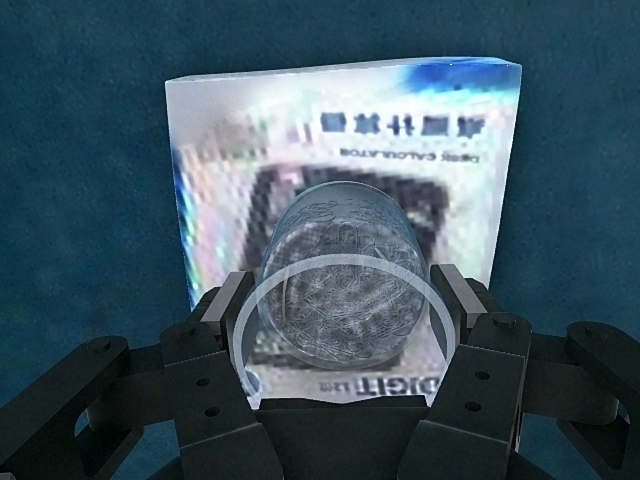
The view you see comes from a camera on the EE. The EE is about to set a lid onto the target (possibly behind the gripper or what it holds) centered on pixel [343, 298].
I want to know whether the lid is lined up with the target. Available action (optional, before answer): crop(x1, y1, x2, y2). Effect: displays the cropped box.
crop(250, 80, 570, 400)
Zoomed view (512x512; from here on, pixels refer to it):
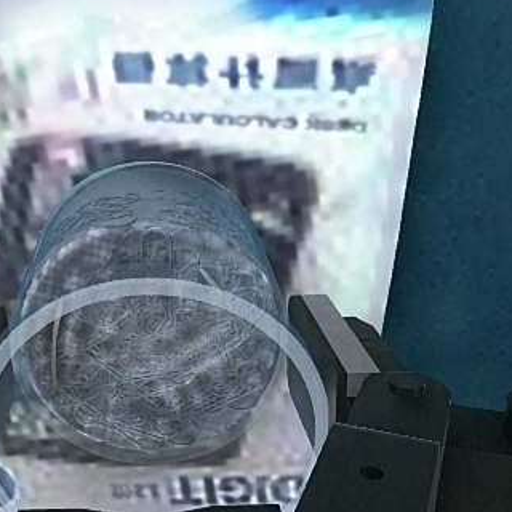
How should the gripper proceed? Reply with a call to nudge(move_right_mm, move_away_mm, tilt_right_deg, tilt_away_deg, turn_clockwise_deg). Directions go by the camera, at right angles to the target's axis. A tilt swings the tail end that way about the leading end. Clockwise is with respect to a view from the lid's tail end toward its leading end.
nudge(0.2, 0.2, 0, -2, 0)
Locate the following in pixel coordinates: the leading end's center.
[148, 415]
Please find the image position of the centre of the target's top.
[149, 350]
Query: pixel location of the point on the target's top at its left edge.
[7, 350]
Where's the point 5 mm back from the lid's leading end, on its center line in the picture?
[149, 433]
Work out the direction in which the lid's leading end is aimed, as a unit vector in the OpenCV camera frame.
[0.03, -0.41, 0.91]
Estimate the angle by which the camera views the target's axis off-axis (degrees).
29.3°
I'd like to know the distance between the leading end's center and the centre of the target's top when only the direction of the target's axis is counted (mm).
23.7 mm
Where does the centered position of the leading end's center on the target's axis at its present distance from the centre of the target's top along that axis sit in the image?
[149, 417]
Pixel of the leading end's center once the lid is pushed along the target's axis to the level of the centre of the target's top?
[148, 349]
